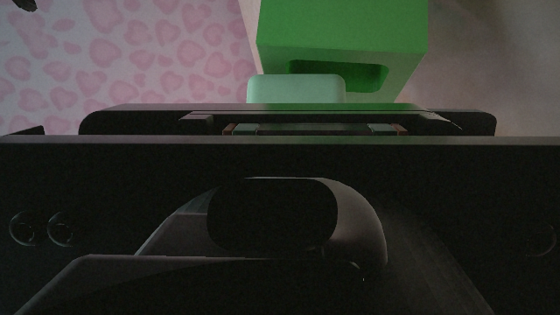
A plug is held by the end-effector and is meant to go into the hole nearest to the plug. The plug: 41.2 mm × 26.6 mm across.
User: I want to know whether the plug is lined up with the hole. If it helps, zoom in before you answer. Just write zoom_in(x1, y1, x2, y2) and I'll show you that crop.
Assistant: zoom_in(190, 0, 470, 280)
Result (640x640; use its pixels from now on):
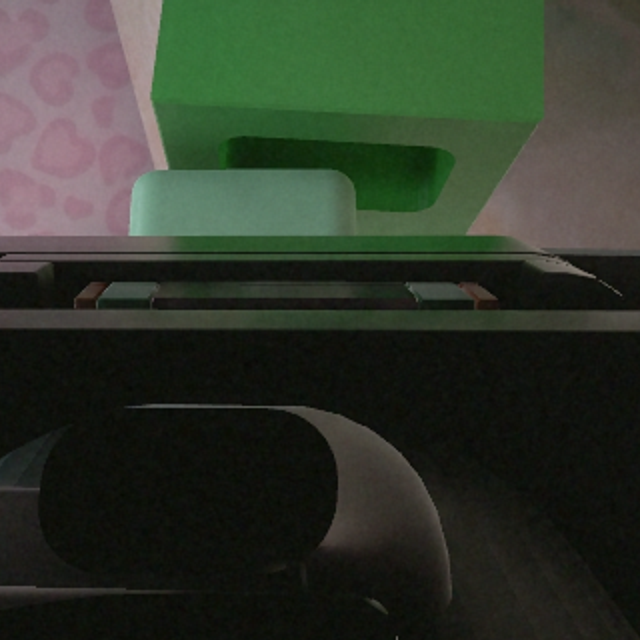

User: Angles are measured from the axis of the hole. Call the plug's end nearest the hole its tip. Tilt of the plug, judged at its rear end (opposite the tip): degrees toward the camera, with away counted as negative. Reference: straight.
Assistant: 6°

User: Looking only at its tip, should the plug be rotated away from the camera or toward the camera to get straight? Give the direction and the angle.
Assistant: Toward the camera, 6°

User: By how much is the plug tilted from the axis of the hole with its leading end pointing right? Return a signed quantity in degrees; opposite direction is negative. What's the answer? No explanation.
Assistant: -5

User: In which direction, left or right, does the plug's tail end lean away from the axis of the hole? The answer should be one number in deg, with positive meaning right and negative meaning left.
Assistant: +5

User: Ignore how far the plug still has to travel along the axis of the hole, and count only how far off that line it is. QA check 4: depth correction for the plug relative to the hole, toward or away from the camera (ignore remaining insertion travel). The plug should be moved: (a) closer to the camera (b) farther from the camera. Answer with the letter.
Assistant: a

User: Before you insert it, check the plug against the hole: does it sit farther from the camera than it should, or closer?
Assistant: Farther

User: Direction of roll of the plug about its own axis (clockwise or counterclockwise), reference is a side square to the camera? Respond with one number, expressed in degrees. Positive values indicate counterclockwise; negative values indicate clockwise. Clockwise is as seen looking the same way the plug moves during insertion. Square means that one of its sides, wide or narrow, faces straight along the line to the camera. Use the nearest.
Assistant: +1

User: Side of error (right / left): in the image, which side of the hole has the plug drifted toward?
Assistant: Left

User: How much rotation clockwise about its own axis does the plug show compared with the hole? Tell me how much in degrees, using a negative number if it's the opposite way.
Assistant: +1
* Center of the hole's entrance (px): (330, 177)
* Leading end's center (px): (243, 200)
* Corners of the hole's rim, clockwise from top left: (215, 134), (462, 148), (429, 214), (223, 201)
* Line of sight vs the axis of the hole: 64°
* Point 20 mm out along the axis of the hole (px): (323, 277)
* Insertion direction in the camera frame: [0.10, -0.97, 0.22]
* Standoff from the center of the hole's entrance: 3.8 mm
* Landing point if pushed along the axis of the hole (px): (244, 183)
